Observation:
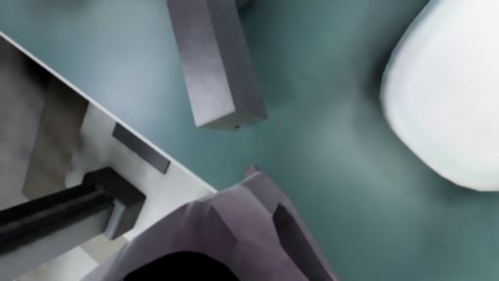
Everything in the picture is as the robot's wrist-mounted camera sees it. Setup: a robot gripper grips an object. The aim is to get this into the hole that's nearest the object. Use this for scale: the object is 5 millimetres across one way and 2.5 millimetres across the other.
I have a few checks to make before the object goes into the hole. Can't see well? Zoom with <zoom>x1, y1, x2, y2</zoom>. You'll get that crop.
<zoom>180, 100, 280, 200</zoom>
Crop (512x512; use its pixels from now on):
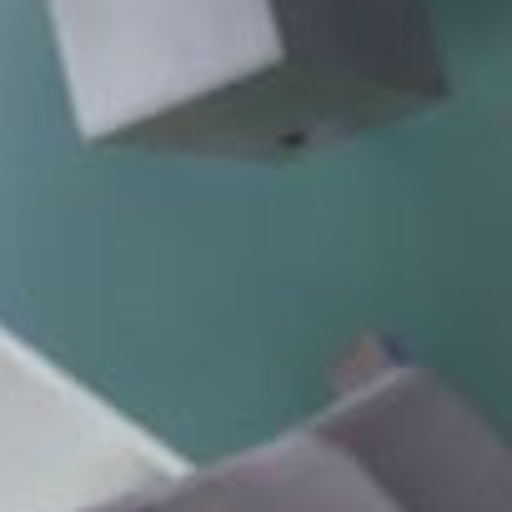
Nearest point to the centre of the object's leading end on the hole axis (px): (378, 336)

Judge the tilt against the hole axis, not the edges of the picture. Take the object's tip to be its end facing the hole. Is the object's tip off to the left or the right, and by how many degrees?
The left, 17.7°
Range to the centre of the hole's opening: 10.1 cm

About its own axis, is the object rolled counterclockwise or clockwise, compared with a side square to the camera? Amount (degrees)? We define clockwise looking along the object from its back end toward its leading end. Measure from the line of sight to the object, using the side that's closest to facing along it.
Hard to tell from this view: somewhere between 8.0° counterclockwise and 38.0° counterclockwise. I'd look again from closer, or from another side.

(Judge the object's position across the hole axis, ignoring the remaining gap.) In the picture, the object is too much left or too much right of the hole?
Too much left

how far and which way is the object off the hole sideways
2 mm left

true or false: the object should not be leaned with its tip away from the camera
true

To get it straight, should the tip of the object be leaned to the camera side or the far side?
Lean it 6.7° to the camera side.
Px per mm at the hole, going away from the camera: 3.6

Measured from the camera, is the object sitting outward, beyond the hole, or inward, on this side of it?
Outward

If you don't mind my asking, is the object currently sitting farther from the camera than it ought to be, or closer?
farther

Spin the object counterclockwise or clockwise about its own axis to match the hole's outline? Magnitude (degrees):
Unclear from this view: probably between 17.0° clockwise and 13.0° counterclockwise. A closer look or another angle would help.
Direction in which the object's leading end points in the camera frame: [-0.53, -0.80, 0.27]
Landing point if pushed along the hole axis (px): (299, 146)
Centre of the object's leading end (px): (353, 347)
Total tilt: 18.9°
